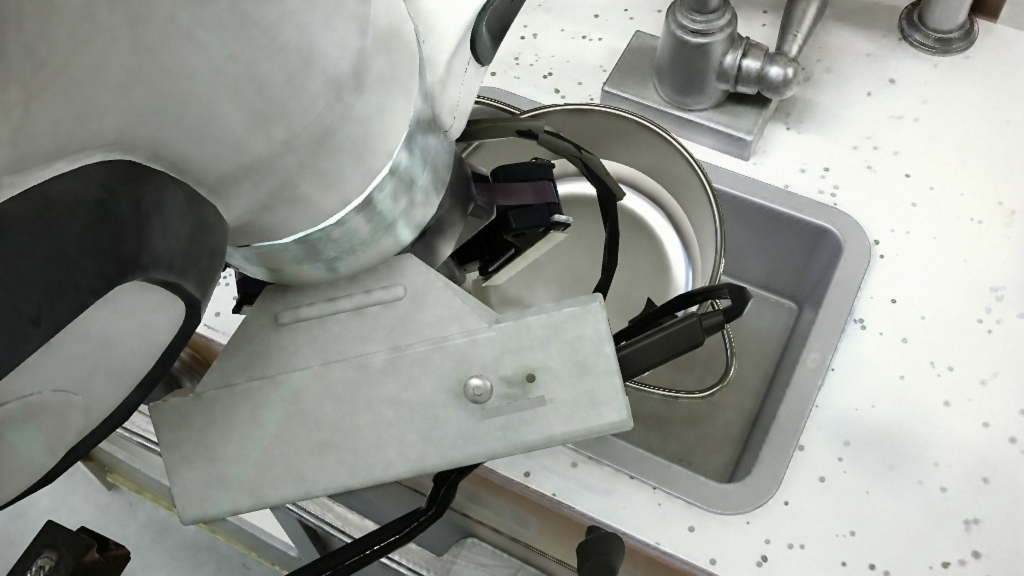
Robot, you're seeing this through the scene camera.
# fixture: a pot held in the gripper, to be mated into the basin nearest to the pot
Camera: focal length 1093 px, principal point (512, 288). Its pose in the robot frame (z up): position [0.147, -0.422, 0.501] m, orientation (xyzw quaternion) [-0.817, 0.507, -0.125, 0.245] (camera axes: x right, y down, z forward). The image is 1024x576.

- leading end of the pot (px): (577, 280)
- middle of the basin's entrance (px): (592, 271)
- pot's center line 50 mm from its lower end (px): (571, 248)
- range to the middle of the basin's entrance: 57.0 cm
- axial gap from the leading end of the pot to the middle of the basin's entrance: 30.3 mm
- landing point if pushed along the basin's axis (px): (577, 312)

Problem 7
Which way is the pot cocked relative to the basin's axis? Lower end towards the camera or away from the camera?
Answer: away

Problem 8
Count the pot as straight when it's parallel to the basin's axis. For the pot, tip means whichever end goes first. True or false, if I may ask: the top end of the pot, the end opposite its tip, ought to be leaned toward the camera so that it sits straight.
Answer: False

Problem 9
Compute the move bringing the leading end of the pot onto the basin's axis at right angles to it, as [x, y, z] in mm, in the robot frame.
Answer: [25.6, 3.4, 0.0]

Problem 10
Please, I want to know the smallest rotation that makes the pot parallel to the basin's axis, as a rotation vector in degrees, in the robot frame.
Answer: [-4, 15, 0]

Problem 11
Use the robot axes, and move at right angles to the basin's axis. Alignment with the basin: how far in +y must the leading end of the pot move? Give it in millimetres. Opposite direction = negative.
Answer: 3.4

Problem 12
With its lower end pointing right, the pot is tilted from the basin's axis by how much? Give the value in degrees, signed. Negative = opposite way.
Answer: 2.9

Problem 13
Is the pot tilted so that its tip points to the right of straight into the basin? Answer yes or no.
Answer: yes

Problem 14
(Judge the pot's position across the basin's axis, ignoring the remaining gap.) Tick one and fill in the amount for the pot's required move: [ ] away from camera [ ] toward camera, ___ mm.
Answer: Away from camera, 24.8 mm

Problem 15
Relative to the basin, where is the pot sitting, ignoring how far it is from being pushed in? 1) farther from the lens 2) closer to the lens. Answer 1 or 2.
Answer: 2
